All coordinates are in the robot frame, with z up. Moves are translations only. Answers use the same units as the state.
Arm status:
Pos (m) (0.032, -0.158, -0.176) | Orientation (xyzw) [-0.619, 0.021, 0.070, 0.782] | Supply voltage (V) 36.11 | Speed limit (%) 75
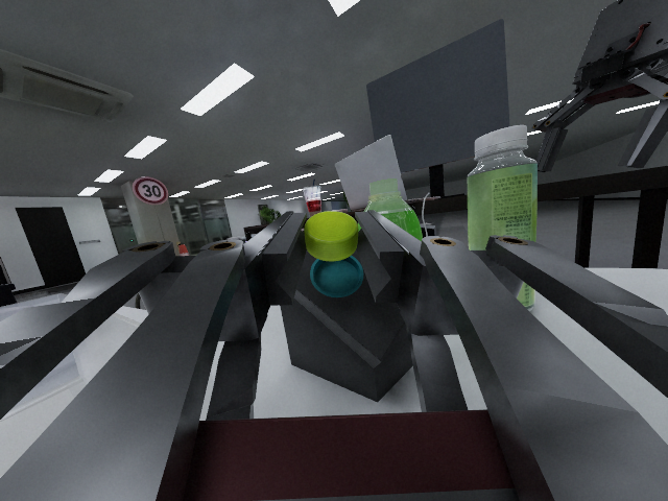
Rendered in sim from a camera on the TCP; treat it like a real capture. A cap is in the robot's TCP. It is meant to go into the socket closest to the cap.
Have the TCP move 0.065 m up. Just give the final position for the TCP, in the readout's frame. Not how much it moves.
(0.032, -0.158, -0.111)
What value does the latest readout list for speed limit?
75%
